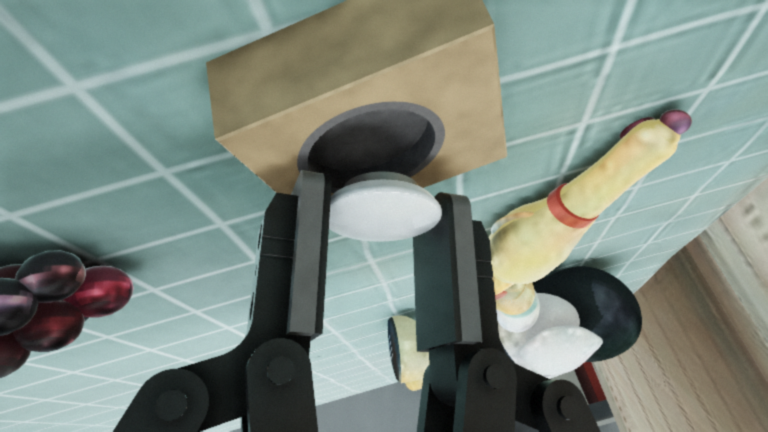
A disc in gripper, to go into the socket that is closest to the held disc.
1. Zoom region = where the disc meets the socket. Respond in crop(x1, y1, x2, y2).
crop(220, 50, 480, 310)
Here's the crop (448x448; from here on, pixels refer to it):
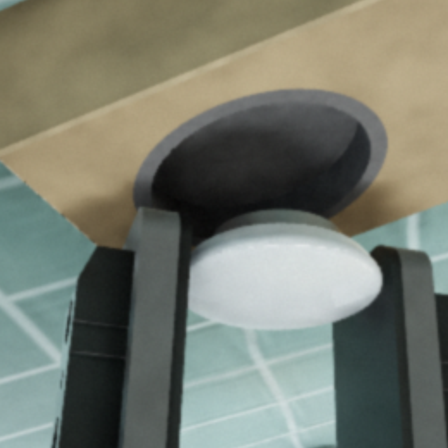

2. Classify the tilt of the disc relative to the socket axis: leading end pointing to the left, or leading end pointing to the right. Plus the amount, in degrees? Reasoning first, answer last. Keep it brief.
Leading end at [277, 242]
10 mm back along its center line: [278, 305]
If it were straight, that would be at [294, 302]
The difference has a component of 16.2 px to the left
At about 7.09 px/mm, that's 16.2 / 7.09 = 2.3 mm
Its tail end leans asin(2.3 / 10) = 13° that way, so its leading end points to the right
So: Right, 13 deg

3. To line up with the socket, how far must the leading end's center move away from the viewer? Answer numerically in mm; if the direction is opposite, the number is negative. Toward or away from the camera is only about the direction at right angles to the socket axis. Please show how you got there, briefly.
Leading end at [277, 242], socket at [262, 178]
Gap along the axis ≈ 7.5 mm
Pushed straight in, it lands at [265, 200]
Its miss has a component of 21.6 px away from the viewer
Scale that way ≈ 3.7 px/mm
Offset = 21.6 / 3.7 = 5.8 mm
So: -5.8
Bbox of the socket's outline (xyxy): [151, 102, 370, 239]
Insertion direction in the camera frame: [-0.25, -0.86, 0.44]
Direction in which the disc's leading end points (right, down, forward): [-0.02, -0.91, 0.42]
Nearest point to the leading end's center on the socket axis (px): [275, 222]
